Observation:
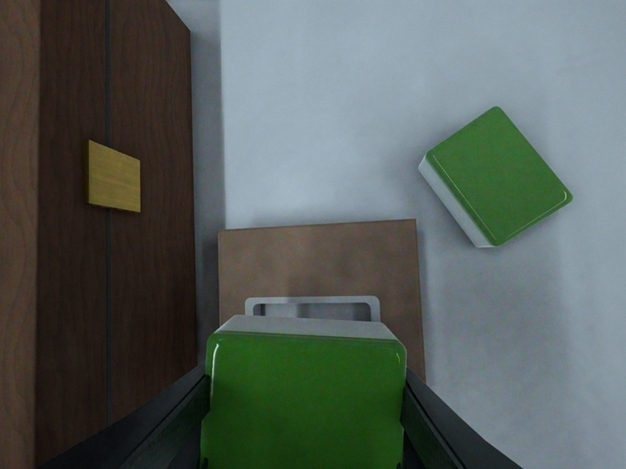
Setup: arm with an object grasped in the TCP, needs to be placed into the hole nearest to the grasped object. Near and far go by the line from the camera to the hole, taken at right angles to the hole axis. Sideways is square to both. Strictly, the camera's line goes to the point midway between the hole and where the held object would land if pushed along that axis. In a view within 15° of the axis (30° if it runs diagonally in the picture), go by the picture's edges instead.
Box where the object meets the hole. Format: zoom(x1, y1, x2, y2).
zoom(170, 209, 430, 469)
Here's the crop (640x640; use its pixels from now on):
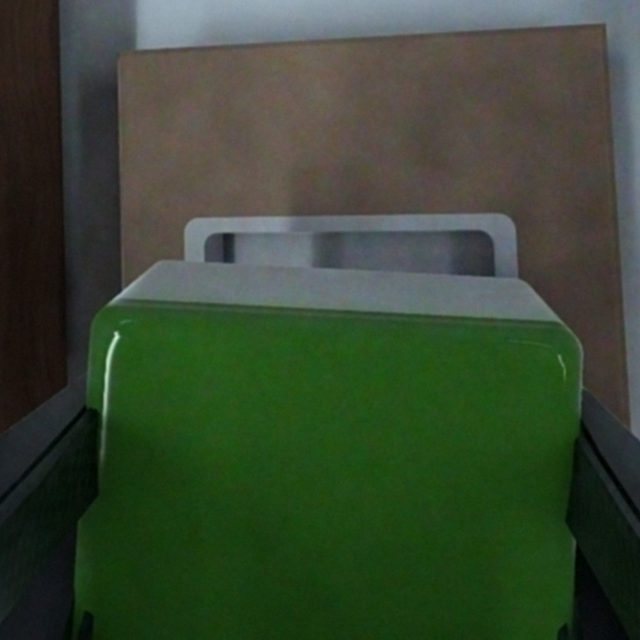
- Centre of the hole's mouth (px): [347, 340]
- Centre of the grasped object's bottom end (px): [334, 403]
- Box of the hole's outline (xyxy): [203, 229, 504, 458]
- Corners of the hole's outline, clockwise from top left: [203, 232], [492, 229], [504, 458], [209, 445]
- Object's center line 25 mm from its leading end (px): [328, 501]
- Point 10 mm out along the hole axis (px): [336, 358]
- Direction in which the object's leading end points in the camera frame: [0.00, 0.04, 1.00]
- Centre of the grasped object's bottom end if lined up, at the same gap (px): [303, 412]
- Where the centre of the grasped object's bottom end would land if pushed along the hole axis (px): [371, 332]
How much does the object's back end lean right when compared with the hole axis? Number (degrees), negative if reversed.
9
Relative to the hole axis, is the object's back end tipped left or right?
Right
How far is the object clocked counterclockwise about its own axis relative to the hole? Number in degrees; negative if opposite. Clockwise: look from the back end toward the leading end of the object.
-5
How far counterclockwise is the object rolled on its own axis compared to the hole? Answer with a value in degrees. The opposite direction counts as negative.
-5
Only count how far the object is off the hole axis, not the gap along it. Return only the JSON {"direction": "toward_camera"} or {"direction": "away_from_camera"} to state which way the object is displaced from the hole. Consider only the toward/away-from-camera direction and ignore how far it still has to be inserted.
{"direction": "toward_camera"}
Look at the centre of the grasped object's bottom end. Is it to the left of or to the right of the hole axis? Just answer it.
Right
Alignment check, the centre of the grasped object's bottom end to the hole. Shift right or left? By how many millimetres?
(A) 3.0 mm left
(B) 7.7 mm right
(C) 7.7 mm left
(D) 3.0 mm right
A
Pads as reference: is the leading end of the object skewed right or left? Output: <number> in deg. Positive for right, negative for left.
0
